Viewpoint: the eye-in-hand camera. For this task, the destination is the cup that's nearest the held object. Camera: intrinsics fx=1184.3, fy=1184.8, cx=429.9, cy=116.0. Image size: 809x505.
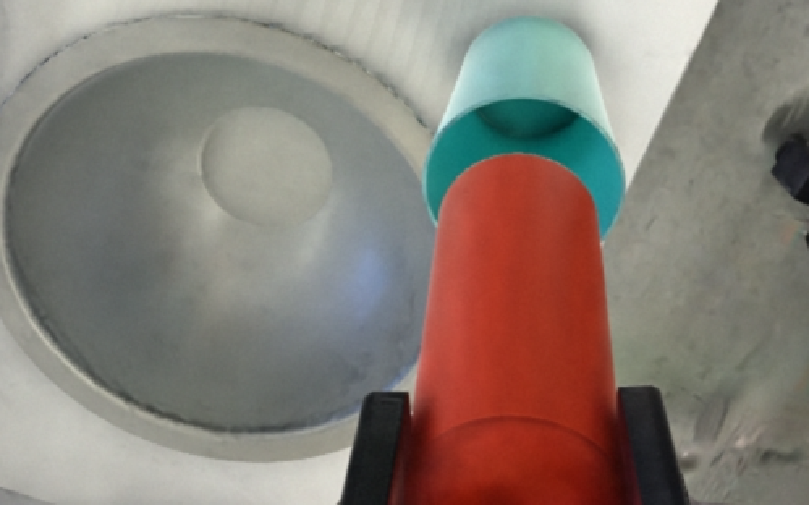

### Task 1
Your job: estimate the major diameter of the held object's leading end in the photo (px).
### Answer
158
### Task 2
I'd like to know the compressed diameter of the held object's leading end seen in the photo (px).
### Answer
134
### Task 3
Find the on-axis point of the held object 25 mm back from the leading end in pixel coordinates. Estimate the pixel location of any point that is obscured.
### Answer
(517, 286)
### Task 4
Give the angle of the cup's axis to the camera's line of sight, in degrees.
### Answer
29
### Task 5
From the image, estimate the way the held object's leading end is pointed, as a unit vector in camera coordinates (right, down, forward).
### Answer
[0.07, -0.45, 0.89]
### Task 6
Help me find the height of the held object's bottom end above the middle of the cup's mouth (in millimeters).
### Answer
28.1
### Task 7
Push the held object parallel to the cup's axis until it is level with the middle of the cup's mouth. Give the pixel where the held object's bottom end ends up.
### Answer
(521, 160)
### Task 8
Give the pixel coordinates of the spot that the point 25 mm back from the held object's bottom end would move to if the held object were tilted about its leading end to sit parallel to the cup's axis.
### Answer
(514, 283)
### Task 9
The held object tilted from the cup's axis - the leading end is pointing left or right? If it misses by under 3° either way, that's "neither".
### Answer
neither
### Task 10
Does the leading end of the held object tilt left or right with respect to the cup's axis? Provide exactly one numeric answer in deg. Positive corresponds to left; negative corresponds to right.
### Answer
1
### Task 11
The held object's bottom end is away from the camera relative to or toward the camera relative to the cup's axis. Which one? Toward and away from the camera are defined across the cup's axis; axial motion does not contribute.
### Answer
toward
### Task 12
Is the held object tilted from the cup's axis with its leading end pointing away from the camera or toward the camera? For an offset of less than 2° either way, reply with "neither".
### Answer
neither
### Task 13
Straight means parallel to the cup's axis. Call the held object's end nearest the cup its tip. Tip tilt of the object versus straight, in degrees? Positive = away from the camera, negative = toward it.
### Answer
-2°
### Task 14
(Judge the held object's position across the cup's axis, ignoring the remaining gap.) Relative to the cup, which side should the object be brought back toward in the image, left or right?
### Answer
Right
